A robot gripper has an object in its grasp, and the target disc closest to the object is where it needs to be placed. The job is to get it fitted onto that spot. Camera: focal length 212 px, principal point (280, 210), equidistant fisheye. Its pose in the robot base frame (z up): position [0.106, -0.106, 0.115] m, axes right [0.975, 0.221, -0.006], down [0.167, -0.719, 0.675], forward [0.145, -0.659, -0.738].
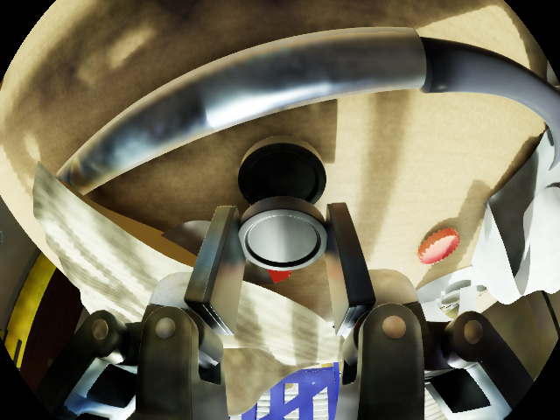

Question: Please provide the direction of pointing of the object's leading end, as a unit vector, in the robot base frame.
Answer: [0.03, -0.06, -1.00]
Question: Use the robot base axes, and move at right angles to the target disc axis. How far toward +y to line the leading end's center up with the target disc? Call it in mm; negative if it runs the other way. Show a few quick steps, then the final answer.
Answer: Move to the right ≈ -0.1 mm, along [0.97, 0.23, 0.00]
Move away from the viewer ≈ -14.2 mm, along [0.23, -0.97, 0.00]
y: -0.1 × 0.23 + -14.2 × -0.97 = 13.8 mm
=> +13.8
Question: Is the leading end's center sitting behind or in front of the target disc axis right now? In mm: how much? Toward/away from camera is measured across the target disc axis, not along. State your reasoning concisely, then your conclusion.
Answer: Leading end at (282, 231), target disc at (282, 184)
Gap along the axis ≈ 9.8 mm
Pushed straight on, it lands at (282, 213)
Its miss has a component of 29.0 px away from the viewer
Scale that way ≈ 2.04 px/mm
Offset = 29.0 / 2.04 = 14.2 mm
=> behind, 14.2 mm
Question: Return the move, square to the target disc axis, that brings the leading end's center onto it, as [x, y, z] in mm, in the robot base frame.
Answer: [-3.4, 13.8, 0.0]
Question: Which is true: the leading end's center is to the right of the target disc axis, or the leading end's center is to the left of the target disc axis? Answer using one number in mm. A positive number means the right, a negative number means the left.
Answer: +0.1
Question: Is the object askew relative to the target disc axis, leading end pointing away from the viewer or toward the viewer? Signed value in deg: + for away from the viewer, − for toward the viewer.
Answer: +4
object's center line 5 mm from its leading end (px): (282, 241)
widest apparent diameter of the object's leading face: 86 px
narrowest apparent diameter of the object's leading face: 63 px
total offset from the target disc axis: 14.2 mm
